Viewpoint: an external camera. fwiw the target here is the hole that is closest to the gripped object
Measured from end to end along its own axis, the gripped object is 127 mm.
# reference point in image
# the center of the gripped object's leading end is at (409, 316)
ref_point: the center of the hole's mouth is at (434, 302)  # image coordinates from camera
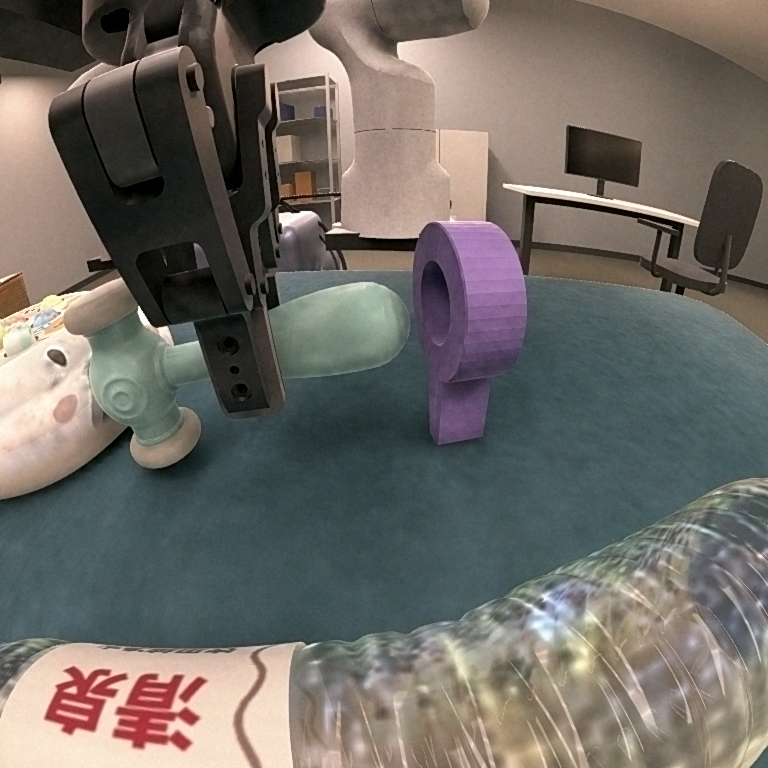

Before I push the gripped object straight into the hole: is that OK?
Not yet. Swing the gripped object's back end 5° toward the top of the picture and 4° toward the viewer, pivoting on its leading end. Move the gripped object 4.2 mm toward the top of the picture and 1.2 mm toward the viewer. Then push it straight in.
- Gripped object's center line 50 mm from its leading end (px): (271, 343)
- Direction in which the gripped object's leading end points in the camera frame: [0.98, -0.20, 0.08]
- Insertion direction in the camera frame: [0.98, -0.13, 0.16]
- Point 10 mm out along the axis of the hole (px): (407, 304)
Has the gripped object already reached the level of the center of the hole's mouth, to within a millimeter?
No
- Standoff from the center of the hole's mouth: 9.5 mm
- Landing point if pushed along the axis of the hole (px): (434, 314)
